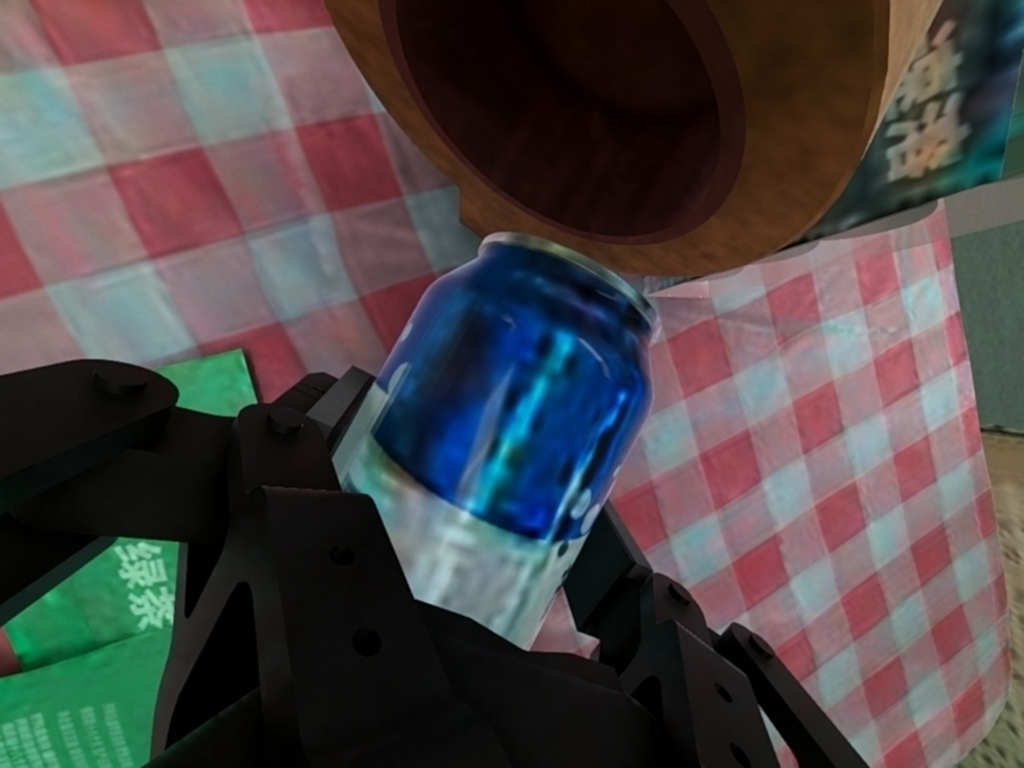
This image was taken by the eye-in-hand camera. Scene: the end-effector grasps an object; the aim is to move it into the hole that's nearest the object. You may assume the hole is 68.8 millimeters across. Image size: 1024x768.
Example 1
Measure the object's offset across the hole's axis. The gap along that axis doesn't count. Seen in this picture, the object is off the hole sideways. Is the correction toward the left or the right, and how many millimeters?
Toward the left, 23 mm

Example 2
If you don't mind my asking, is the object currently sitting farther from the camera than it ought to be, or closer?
farther
